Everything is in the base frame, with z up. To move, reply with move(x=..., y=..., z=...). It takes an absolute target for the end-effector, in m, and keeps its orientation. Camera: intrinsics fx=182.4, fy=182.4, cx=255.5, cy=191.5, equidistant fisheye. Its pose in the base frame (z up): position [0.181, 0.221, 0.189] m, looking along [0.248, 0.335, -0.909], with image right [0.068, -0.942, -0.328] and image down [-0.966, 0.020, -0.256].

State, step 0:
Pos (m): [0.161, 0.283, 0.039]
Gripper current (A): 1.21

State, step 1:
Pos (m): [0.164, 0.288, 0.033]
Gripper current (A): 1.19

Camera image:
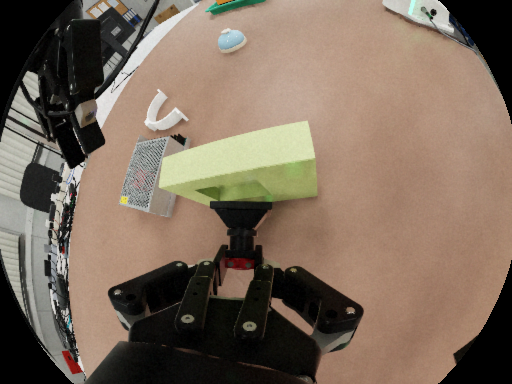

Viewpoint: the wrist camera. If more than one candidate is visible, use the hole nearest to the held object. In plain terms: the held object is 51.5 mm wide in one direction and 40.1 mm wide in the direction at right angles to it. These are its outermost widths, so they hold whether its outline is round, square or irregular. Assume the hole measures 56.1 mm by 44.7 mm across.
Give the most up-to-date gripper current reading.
1.19 A
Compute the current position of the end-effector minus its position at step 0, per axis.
[0.003, 0.005, -0.006]
